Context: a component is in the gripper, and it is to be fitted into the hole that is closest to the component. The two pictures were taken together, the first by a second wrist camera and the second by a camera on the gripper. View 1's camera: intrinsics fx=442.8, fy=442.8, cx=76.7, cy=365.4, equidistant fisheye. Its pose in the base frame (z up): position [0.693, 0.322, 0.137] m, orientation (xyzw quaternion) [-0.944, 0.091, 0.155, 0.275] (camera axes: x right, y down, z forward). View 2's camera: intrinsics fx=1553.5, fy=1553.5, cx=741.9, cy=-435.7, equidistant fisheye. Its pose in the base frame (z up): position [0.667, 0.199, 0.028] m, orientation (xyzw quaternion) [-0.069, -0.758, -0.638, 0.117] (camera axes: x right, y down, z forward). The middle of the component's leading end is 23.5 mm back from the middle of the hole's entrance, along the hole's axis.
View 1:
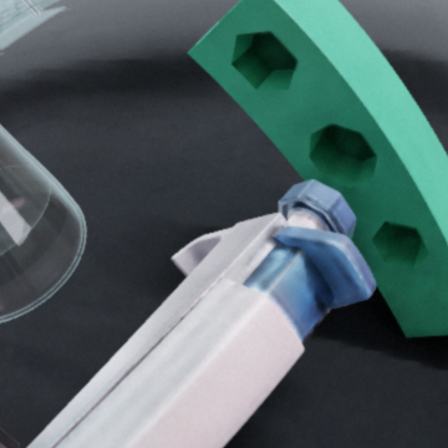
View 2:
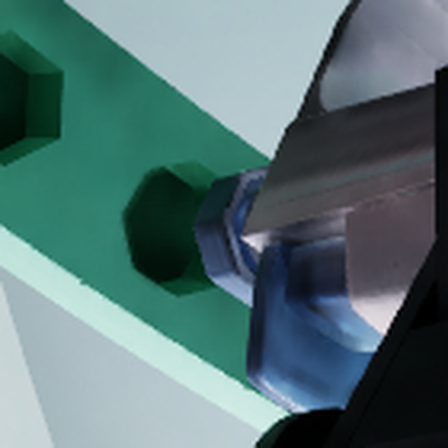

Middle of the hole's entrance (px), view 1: (342, 156)
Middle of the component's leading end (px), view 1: (324, 209)
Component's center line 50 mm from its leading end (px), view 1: (193, 366)
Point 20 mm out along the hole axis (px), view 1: (321, 198)
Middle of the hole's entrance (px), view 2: (185, 228)
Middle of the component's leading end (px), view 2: (249, 238)
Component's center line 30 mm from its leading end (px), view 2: (398, 209)
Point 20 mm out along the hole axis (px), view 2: (249, 234)
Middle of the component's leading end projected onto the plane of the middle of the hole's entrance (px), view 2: (174, 230)
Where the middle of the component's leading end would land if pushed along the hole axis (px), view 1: (348, 159)

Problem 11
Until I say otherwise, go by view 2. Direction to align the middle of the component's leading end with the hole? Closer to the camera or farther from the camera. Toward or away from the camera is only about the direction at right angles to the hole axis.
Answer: Farther

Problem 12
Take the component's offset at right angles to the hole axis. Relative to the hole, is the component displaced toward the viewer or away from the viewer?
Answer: Toward the viewer

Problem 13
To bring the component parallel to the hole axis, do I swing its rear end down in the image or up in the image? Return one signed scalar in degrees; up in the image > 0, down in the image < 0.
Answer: -9

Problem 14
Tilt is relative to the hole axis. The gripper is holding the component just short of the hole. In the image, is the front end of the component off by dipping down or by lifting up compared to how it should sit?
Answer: down

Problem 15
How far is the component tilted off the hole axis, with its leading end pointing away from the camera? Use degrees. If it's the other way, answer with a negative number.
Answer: -8

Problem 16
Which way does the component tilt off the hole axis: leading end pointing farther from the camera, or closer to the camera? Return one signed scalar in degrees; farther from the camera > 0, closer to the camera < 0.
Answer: -8

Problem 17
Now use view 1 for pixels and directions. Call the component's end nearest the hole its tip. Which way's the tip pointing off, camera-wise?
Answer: Toward the camera.

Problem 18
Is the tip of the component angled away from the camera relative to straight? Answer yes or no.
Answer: no

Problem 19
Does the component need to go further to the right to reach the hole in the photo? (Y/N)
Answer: N

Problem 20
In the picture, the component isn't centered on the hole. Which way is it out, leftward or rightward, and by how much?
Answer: Rightward, 1.8 mm
